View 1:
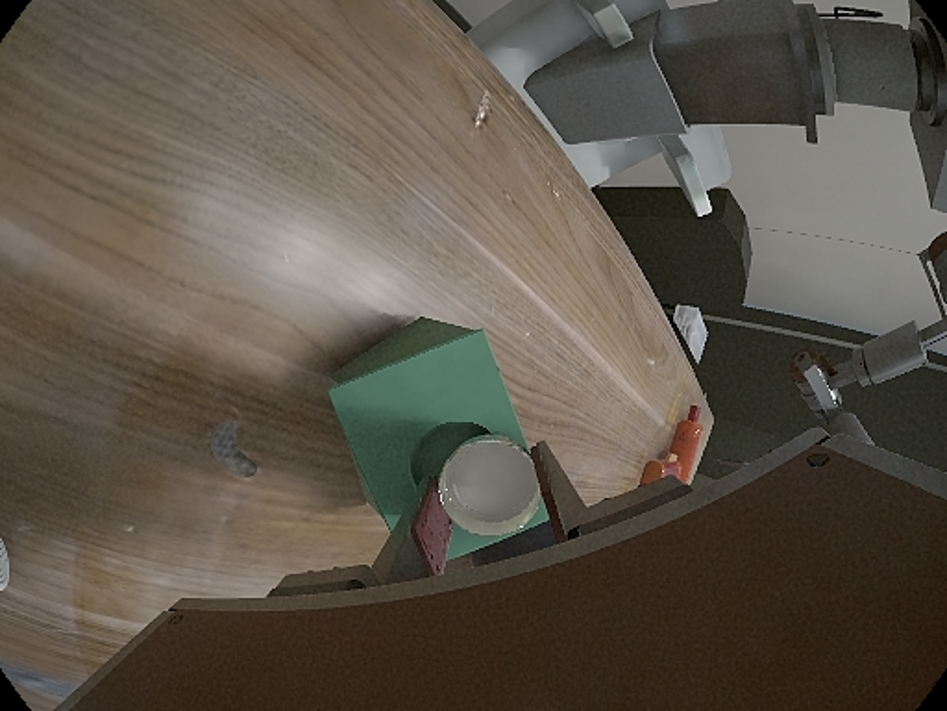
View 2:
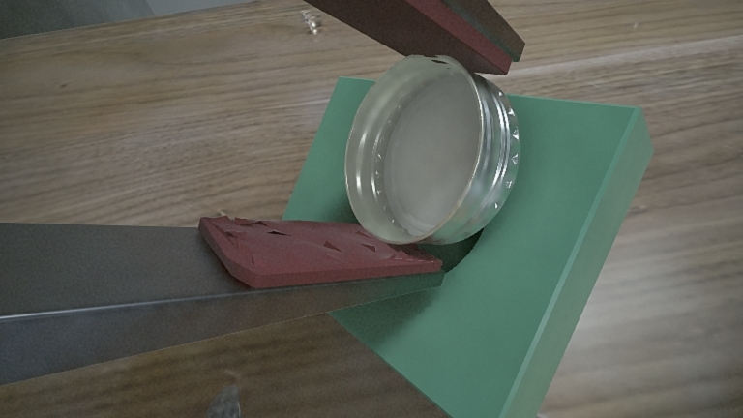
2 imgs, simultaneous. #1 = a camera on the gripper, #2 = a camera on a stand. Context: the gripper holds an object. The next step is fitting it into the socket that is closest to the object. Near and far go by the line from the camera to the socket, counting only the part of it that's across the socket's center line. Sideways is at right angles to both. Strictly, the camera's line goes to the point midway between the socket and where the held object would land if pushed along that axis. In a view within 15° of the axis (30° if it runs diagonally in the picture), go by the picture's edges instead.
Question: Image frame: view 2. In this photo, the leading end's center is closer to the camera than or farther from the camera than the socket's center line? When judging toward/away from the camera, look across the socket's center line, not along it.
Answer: closer
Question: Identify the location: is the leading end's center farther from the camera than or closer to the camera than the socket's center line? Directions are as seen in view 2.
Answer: closer
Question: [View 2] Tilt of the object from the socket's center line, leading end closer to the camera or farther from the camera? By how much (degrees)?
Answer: closer, 5°
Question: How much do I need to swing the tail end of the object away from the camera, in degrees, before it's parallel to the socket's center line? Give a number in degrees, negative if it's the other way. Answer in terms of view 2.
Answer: -5
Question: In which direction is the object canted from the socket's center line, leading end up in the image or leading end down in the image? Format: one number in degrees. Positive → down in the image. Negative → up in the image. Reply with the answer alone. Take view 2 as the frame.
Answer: -11
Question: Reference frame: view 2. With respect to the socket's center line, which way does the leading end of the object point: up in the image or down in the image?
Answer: up
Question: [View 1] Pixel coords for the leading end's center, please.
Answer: (491, 479)
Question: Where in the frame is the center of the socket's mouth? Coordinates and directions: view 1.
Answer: (458, 469)
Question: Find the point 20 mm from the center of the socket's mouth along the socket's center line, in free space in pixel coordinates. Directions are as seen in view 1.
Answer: (463, 486)
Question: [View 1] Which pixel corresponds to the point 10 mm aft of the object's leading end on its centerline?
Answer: (490, 487)
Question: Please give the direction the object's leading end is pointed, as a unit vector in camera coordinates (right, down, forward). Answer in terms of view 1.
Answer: [0.09, 0.02, 1.00]
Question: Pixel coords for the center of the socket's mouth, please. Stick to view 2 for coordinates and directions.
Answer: (413, 200)
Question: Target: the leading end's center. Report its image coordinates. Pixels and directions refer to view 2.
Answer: (443, 160)
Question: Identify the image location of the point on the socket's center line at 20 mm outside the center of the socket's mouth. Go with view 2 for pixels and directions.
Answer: (360, 177)
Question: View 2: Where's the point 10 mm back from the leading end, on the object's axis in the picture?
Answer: (412, 152)
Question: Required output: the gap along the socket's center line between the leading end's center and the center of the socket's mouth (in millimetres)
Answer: 5.1 mm
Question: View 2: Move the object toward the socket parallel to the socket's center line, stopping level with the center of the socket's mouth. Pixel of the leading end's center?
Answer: (454, 167)
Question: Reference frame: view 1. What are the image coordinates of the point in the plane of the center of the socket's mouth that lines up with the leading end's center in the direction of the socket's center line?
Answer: (489, 475)
